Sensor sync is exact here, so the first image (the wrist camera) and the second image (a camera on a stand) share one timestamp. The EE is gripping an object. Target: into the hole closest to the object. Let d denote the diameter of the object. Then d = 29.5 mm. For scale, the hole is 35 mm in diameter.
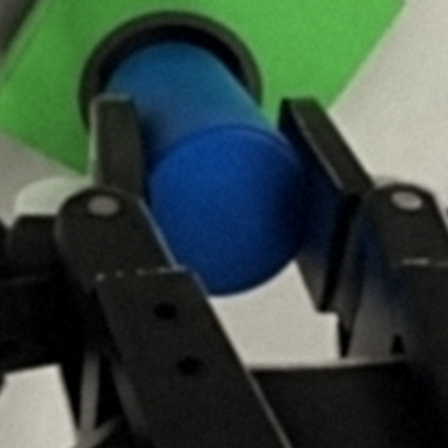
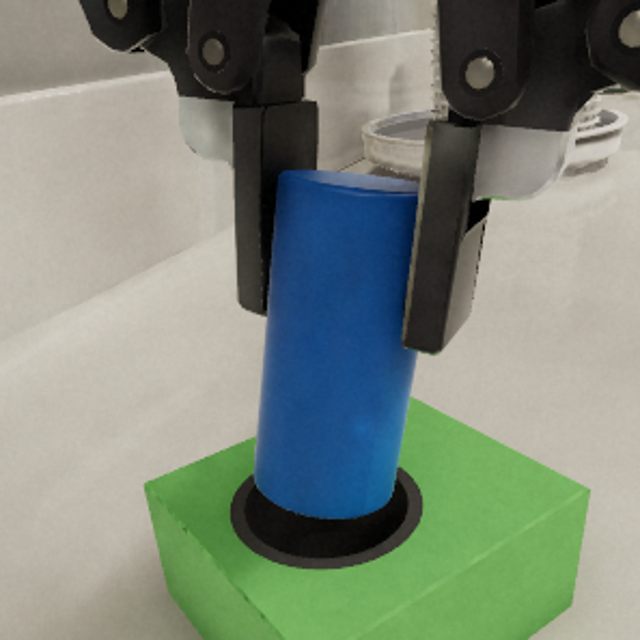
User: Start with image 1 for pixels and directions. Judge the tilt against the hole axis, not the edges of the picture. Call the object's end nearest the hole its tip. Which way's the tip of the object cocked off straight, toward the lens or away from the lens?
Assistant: Away
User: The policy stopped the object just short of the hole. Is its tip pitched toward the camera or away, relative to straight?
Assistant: Its tip is pitched away from the camera.
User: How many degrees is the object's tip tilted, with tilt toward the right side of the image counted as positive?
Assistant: -8°
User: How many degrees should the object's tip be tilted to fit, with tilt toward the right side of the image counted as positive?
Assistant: 8°
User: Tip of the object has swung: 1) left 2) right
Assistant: 1
